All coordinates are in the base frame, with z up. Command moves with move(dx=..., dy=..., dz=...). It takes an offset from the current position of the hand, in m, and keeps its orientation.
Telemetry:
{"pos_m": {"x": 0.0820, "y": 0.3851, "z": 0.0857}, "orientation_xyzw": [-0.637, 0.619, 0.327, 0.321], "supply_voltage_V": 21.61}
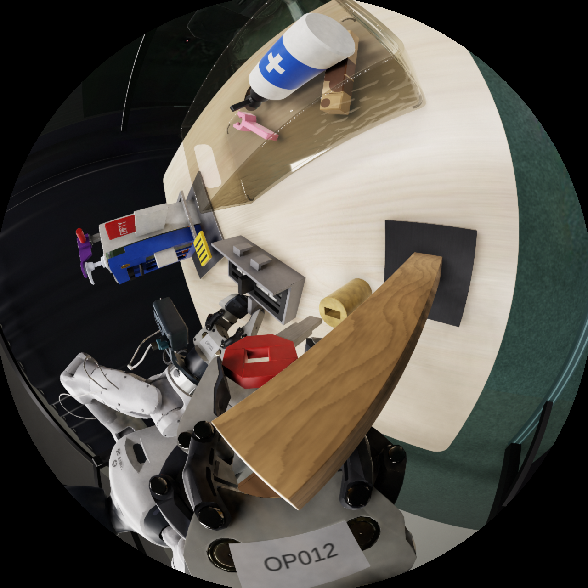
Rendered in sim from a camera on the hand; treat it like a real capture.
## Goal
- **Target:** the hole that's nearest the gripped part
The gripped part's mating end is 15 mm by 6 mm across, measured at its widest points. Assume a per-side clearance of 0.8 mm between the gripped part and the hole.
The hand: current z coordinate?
0.0857 m
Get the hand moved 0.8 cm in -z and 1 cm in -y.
move(dx=0.0000, dy=-0.0100, dz=-0.0080)
